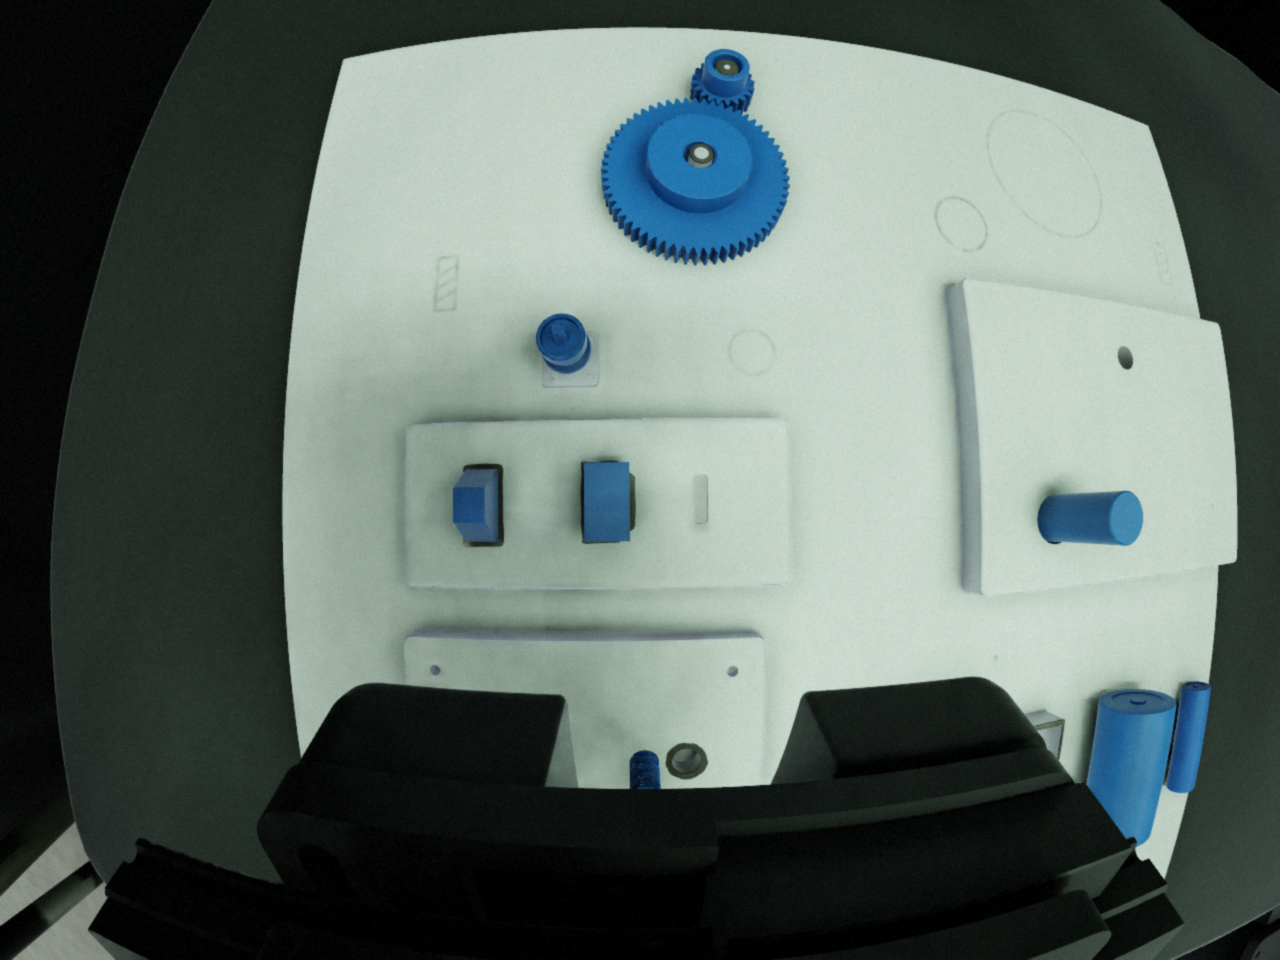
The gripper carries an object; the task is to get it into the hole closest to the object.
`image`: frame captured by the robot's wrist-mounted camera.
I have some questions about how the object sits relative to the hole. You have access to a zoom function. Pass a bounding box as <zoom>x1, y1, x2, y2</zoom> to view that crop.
<zoom>550, 670, 720, 840</zoom>
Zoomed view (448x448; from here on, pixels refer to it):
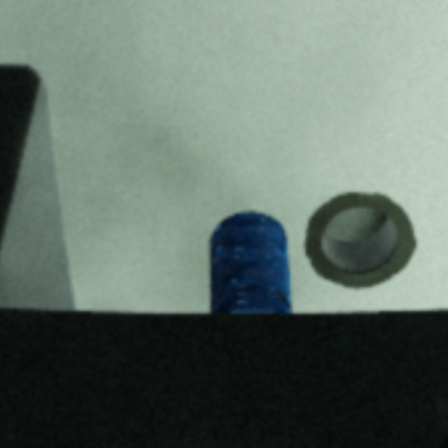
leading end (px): [248, 238]
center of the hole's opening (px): [359, 241]
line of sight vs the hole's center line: 24 degrees
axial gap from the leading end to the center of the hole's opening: 0.014 m
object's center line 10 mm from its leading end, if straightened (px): [250, 276]
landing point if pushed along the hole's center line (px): [245, 193]
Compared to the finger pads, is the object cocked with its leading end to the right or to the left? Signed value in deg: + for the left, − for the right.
-1
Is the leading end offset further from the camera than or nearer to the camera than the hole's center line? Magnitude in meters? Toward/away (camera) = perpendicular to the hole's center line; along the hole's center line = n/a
nearer, 0.008 m
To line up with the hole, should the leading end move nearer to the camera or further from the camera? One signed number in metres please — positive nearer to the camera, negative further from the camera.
-0.008
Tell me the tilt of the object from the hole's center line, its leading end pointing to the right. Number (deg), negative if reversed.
2
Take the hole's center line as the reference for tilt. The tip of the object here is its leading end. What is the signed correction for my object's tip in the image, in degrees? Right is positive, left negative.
-2°
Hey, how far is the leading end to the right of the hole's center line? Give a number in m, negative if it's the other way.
-0.012
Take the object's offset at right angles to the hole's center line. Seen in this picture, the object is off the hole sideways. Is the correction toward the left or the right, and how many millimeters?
Toward the right, 12 mm
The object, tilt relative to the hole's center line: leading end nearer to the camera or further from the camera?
nearer
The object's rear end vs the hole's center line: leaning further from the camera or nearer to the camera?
further
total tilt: 13 degrees
